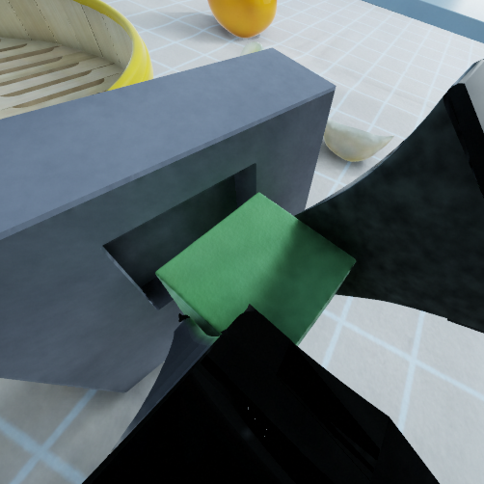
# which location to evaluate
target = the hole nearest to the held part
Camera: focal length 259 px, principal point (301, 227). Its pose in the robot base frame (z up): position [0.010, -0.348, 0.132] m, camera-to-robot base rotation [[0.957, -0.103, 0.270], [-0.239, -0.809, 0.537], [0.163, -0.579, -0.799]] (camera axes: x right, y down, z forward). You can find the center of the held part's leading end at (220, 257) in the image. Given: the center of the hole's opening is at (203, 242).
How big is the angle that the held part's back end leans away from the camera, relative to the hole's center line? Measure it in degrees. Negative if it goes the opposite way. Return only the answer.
1
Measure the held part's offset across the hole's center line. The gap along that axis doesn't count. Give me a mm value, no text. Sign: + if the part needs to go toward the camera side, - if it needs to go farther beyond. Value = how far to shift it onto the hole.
7.1
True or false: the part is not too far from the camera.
False
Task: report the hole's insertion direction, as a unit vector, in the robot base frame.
[-0.54, 0.84, 0.00]
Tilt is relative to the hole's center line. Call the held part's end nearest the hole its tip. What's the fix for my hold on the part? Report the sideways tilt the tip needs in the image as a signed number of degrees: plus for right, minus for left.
6°
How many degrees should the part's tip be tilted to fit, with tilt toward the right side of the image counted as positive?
6°
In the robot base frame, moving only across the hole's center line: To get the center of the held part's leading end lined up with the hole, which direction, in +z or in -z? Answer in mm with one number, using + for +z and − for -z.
6.7
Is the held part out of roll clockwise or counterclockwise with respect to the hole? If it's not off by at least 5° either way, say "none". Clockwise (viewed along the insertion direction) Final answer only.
none
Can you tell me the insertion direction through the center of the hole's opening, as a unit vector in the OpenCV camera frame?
[-0.72, -0.62, 0.30]
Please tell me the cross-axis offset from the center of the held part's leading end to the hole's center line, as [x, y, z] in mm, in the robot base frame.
[-1.9, -1.2, 6.7]
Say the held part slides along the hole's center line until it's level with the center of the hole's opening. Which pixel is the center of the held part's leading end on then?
(212, 249)
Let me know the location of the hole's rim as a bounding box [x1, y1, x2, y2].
[96, 162, 256, 310]
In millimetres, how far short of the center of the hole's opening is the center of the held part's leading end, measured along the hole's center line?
3.7 mm
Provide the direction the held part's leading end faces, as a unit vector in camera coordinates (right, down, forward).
[-0.79, -0.56, 0.26]
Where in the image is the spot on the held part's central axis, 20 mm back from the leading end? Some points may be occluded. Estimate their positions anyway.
(269, 297)
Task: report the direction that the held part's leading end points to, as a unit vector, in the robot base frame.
[-0.63, 0.78, -0.01]
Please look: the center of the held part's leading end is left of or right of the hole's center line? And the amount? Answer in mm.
0.5 mm right
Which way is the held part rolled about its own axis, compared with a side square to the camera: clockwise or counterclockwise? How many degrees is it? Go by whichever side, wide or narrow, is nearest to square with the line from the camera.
17° clockwise
